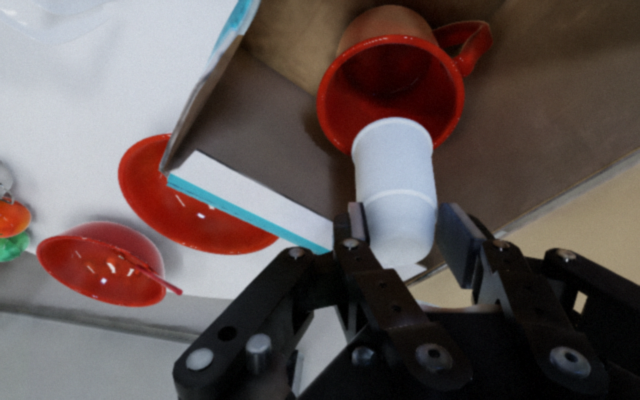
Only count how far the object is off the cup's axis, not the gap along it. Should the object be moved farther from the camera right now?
No
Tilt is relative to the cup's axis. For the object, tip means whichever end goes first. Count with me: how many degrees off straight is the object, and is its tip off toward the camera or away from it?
2 degrees, toward the camera.
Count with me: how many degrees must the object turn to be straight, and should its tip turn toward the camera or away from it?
2 degrees, away from the camera.
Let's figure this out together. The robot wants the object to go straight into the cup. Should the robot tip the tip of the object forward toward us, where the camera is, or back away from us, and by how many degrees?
Back away from us, 2 degrees.
